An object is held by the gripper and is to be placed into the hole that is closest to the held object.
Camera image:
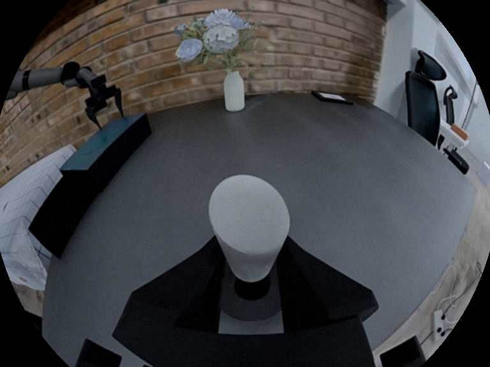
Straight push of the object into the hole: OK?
No. Swing the object's top 6° away from the camera, pivoting on its leading end. Shift the object 12 mm towards the camera. Then push it straight in.
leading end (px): [250, 262]
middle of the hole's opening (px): [251, 281]
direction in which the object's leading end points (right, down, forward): [0.03, 0.64, 0.77]
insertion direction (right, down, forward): [0.04, 0.72, 0.69]

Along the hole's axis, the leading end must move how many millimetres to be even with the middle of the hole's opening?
Unclear when looking along the axis: probably 5 to 22 mm. A look from the side would help.
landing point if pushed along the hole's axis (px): [251, 269]
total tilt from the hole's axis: 6°
